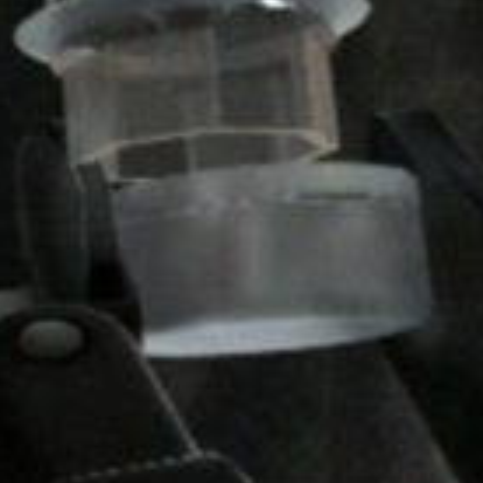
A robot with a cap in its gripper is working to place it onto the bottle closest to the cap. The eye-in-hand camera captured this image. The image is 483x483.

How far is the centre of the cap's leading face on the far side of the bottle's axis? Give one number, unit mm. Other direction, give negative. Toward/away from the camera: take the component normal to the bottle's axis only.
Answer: 2.7
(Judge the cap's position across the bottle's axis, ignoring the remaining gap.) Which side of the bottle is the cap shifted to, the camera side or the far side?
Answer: The far side, 2.7 mm.
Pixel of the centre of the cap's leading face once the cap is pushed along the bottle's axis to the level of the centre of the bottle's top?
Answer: [246, 160]
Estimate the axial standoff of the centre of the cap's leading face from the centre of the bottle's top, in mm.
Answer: 3.2
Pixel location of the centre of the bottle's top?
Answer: [205, 157]
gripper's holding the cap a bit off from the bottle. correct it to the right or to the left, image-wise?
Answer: to the left
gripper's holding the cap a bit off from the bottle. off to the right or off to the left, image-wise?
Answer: to the right
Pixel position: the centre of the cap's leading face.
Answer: [249, 196]
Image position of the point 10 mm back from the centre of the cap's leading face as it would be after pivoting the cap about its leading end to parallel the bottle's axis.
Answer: [262, 311]
